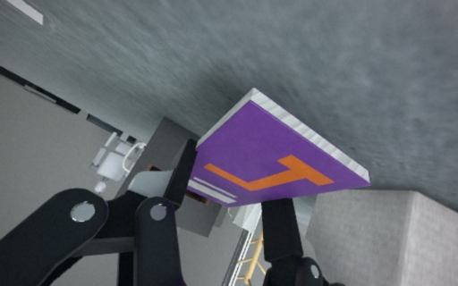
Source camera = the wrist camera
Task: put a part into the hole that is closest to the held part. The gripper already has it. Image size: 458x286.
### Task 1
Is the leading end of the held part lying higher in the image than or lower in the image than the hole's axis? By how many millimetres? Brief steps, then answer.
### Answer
Leading end at (199, 190), hole at (180, 186)
Gap along the axis ≈ 43.4 mm
Pushed straight in, it lands at (187, 183)
Its miss has a component of 1.6 px toward the top of the picture
Scale that way ≈ 0.98 px/mm
Offset = 1.6 / 0.98 = 1.6 mm
Answer: 1.6 mm higher

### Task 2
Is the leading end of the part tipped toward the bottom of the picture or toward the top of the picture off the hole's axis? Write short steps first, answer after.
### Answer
Leading end at (199, 190)
50 mm back along its center line: (230, 177)
If it were straight, that would be at (224, 203)
The difference has a component of 24.1 px toward the top of the picture
At about 1.68 px/mm, that's 24.1 / 1.68 = 14.3 mm
Its back end leans asin(14.3 / 50) = 17° that way, so its leading end points toward the bottom of the picture
Answer: down

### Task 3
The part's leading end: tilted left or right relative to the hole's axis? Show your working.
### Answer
Leading end at (199, 190)
50 mm back along its center line: (230, 177)
If it were straight, that would be at (224, 203)
The difference has a component of 7.8 px right
At about 1.5 px/mm, that's 7.8 / 1.5 = 5.2 mm
Its back end leans asin(5.2 / 50) = 6° that way, so its leading end points left
Answer: left

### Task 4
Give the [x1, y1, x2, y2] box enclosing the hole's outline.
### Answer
[145, 165, 210, 204]

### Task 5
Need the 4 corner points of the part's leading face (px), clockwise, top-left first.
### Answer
(166, 170), (231, 200), (229, 207), (162, 178)

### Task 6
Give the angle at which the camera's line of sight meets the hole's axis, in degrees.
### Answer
14

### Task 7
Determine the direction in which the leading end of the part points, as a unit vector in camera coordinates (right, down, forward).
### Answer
[-0.51, 0.36, 0.78]

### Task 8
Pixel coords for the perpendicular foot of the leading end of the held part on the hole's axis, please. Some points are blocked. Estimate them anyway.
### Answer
(190, 193)
